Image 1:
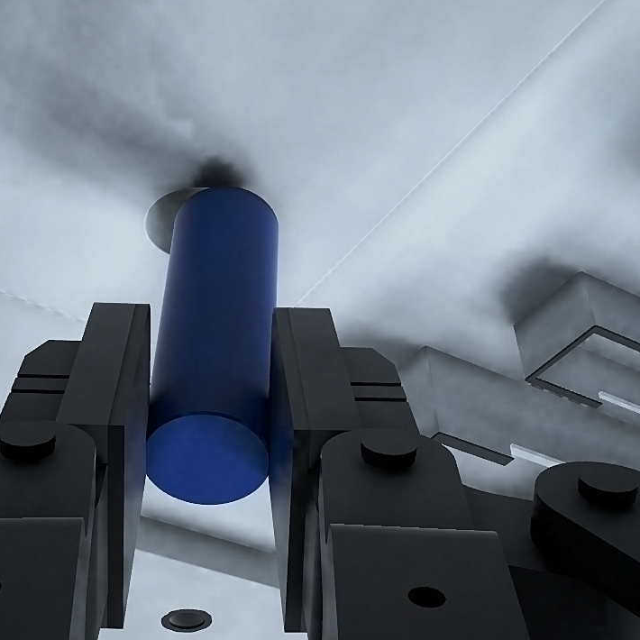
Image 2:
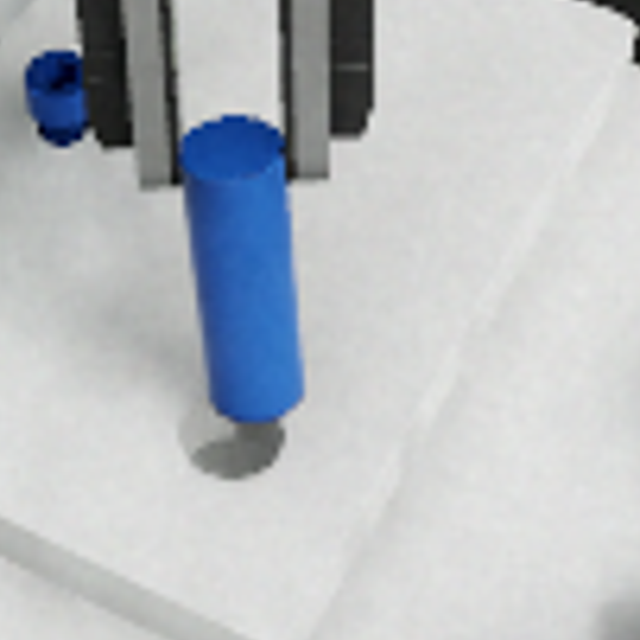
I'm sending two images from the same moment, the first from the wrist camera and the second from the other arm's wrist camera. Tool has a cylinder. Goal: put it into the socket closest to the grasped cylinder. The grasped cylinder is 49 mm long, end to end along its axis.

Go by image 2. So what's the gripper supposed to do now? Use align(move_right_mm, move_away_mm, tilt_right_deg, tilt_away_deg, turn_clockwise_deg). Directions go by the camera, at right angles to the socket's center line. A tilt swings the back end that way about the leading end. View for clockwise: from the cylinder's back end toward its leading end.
align(-3.9, -5.0, 5, -12, 0)
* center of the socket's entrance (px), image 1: (199, 225)
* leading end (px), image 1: (226, 227)
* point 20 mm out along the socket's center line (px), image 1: (200, 324)
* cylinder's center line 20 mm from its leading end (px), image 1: (219, 310)
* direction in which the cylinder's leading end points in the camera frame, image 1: [0.04, -0.57, 0.82]
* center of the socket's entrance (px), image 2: (231, 434)
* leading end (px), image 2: (256, 391)
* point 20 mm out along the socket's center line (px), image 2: (231, 361)
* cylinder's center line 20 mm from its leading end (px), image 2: (246, 297)
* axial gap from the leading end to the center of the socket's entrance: 4.9 mm
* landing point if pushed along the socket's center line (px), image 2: (256, 409)
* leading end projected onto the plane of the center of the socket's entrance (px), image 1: (225, 204)
